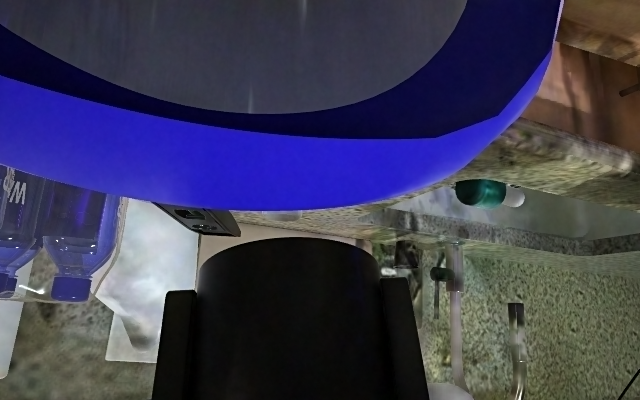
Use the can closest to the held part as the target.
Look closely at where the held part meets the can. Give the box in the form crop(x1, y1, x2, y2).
crop(170, 120, 450, 400)
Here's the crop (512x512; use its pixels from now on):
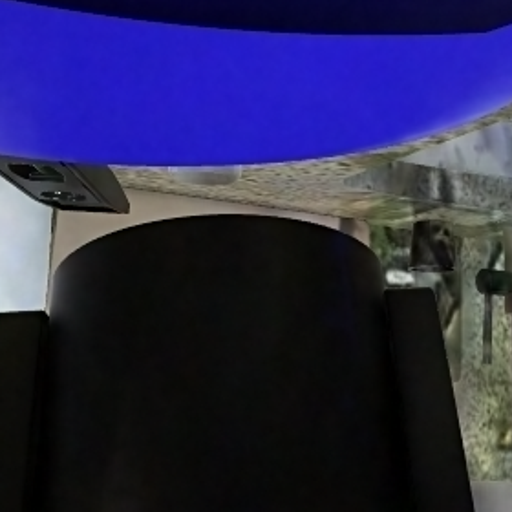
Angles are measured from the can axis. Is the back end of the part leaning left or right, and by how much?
Right, 5°
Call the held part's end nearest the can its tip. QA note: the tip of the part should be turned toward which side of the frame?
Right
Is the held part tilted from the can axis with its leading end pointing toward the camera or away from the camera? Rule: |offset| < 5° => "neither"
Away
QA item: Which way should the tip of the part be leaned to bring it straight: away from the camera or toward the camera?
The tip should be leaned 16° toward the camera.
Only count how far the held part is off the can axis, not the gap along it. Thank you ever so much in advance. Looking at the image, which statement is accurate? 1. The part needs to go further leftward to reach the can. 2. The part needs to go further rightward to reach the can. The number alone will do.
1
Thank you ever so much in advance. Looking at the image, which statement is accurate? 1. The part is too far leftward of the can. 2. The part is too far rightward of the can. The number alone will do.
2
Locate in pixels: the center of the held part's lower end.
(219, 286)
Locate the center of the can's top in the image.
(204, 179)
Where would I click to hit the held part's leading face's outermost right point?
(379, 283)
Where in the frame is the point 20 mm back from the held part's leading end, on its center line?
(223, 415)
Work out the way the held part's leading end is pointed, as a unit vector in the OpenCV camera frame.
[-0.06, -0.85, 0.52]
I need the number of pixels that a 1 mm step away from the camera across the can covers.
1.3
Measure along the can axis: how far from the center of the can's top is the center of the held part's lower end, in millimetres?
17.2 mm
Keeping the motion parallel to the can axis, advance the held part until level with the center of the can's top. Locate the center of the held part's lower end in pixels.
(227, 180)
